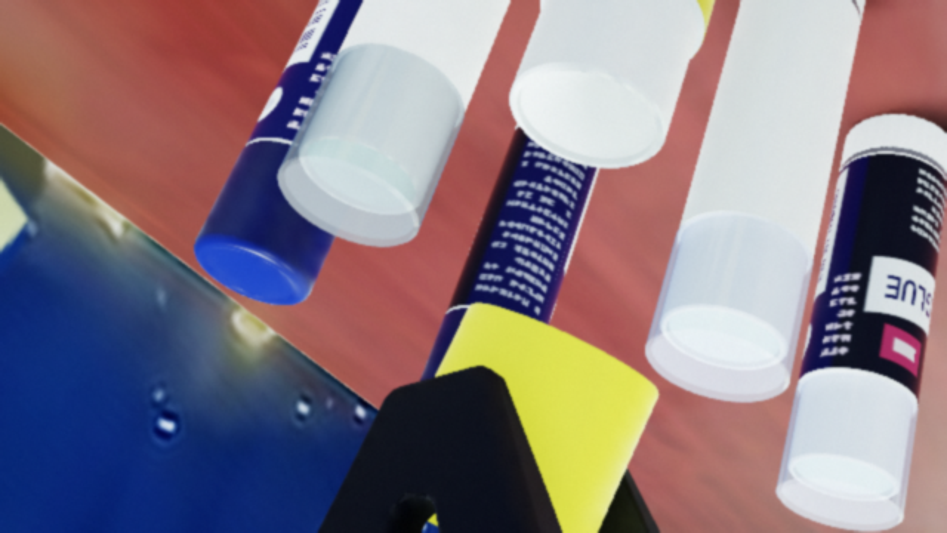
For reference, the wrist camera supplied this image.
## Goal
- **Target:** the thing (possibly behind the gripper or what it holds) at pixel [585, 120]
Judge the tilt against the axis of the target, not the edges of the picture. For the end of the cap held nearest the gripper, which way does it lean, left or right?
left
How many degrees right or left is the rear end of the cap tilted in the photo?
7.2° left.
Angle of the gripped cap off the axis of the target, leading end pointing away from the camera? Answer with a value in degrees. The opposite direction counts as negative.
-16.4
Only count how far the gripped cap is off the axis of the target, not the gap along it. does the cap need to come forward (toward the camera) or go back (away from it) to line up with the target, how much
back, 2.5 mm
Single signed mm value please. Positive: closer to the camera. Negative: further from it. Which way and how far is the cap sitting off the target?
2.5
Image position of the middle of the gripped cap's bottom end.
[563, 349]
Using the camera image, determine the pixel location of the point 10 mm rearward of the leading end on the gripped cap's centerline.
[528, 424]
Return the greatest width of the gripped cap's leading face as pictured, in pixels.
209
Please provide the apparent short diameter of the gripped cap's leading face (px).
31
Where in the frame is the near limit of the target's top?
[600, 69]
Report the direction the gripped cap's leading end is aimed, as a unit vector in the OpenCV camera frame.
[0.43, -0.88, 0.18]
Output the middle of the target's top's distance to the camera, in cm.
15.4 cm
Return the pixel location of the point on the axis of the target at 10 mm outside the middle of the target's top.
[566, 177]
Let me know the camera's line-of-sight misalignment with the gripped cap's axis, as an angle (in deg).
81.6
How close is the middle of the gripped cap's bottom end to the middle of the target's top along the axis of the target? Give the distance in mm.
35.4 mm
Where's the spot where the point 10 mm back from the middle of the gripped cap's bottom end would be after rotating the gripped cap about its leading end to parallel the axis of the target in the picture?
[540, 424]
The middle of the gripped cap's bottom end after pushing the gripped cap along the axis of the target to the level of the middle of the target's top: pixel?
[634, 123]
